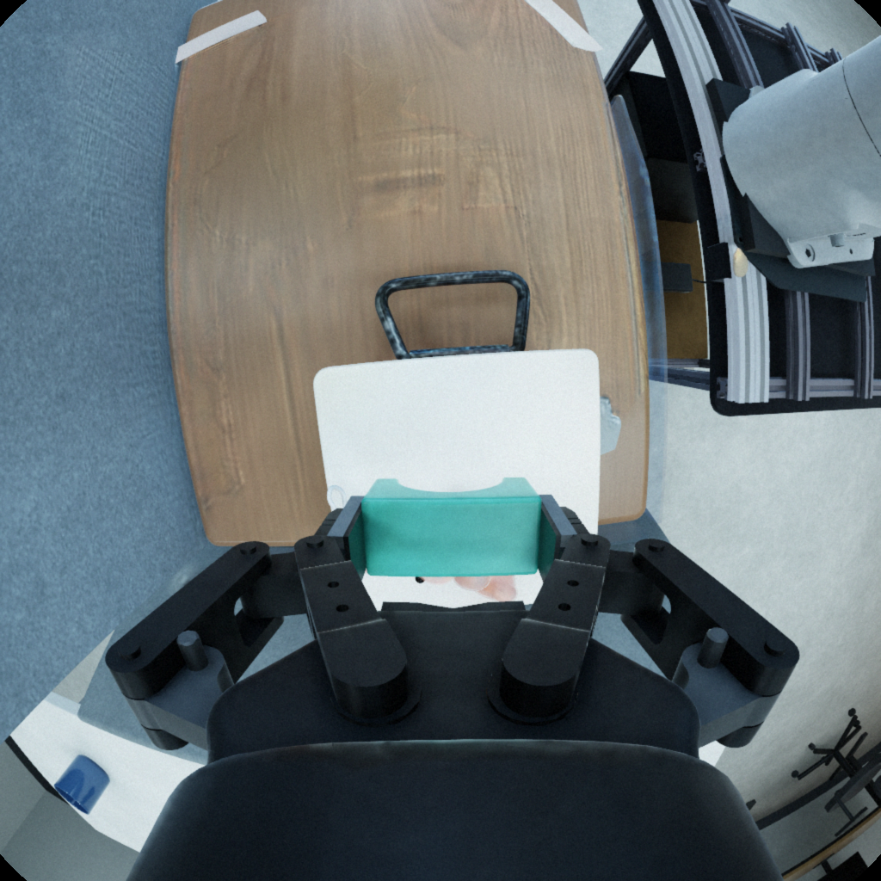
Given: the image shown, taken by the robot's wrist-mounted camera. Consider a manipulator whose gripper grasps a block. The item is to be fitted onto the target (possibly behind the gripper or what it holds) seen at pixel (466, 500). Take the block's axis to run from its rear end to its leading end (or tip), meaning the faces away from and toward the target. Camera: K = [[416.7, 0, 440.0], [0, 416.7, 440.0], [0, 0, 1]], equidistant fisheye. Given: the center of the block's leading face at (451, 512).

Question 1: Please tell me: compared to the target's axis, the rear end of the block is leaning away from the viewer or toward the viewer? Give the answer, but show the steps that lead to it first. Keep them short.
If it were straight, the block would be seen about 22° from end-on
It's seen about 19° from end-on
Its rear end leans 22 - 19 = 3° toward the viewer, so its leading end points away from the viewer
Answer: Toward
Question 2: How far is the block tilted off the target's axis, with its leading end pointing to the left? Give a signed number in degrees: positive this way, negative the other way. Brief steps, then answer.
Leading end at (451, 512)
30 mm back along its center line: (452, 540)
If it were straight, that would be at (451, 545)
The difference has a component of 0.6 px to the right
At about 3.0 px/mm, that's 0.6 / 3.0 = 0.2 mm
Its rear end leans asin(0.2 / 30) = 0° that way
Answer: 0
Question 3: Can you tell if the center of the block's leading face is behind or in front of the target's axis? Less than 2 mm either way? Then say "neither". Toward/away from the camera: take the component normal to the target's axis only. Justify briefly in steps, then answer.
Leading end at (451, 512), target at (466, 500)
Gap along the axis ≈ 51.9 mm
Pushed straight on, it lands at (450, 474)
Its miss has a component of 26.5 px toward the viewer
Scale that way ≈ 1.8 px/mm
Offset = 26.5 / 1.8 = 14.7 mm
Answer: In front
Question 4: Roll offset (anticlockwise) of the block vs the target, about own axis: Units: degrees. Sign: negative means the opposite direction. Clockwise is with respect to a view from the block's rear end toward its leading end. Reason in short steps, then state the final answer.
Across its leading end, its midline runs from (377, 512) to (524, 510)
Matched to the target, that would run from (377, 517) to (524, 505)
So it's rolled about 4° clockwise
Answer: -4
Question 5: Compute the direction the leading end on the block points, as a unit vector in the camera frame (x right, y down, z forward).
[0.01, -0.15, 0.99]
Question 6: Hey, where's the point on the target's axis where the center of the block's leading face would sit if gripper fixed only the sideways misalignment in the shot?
(471, 543)
